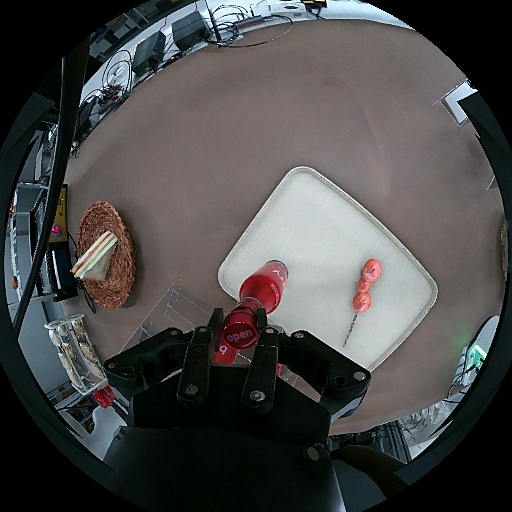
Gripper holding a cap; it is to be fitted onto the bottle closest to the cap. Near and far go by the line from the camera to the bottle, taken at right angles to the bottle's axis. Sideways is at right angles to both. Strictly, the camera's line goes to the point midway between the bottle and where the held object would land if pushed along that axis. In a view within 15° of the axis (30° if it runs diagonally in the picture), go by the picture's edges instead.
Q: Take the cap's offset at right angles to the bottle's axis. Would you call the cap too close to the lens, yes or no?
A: No
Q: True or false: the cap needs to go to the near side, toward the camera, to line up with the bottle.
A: True
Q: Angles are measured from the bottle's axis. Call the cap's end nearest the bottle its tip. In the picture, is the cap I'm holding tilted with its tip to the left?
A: Yes
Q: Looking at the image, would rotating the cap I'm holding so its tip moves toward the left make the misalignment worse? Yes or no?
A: Yes
